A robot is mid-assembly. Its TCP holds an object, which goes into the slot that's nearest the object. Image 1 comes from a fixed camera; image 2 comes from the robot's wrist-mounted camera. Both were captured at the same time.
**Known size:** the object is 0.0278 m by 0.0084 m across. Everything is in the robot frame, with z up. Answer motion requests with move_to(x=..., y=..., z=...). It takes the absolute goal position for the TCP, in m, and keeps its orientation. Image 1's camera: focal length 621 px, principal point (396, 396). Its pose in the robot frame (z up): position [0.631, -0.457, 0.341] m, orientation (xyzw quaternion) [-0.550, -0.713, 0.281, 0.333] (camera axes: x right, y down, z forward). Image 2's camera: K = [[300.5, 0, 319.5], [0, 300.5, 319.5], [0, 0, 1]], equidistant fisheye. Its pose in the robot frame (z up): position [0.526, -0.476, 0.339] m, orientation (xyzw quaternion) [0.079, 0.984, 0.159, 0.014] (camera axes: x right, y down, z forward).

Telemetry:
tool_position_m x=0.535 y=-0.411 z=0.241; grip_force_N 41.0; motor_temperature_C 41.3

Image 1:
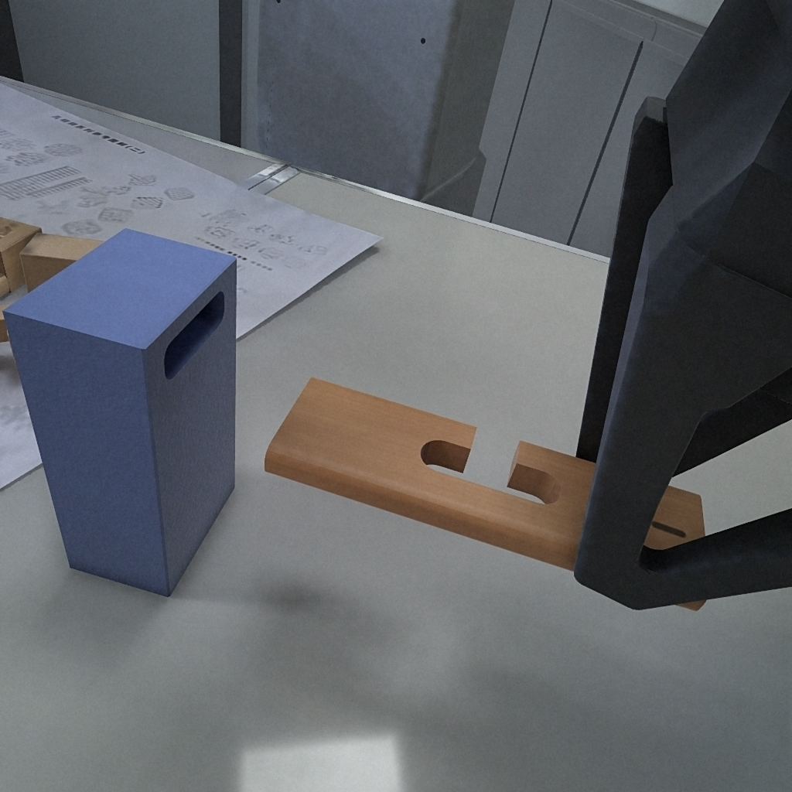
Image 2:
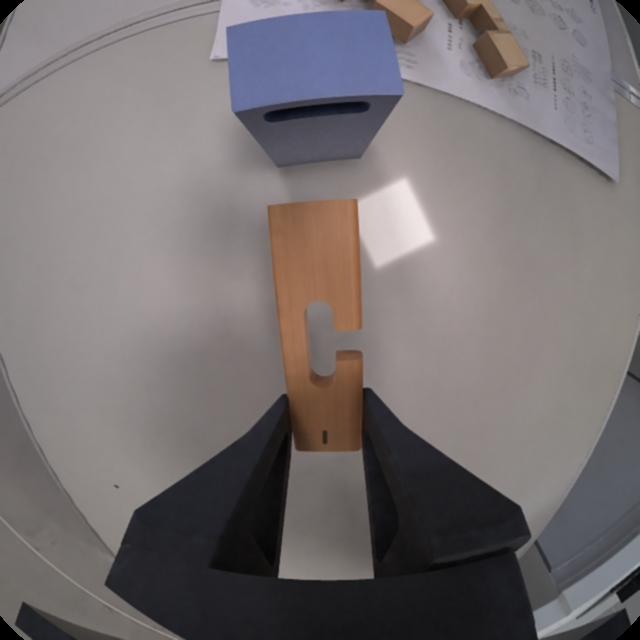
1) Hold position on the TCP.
move_to(x=0.535, y=-0.411, z=0.241)
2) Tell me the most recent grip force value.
41.0 N
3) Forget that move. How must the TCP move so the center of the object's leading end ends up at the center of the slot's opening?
move_to(x=0.529, y=-0.435, z=0.255)
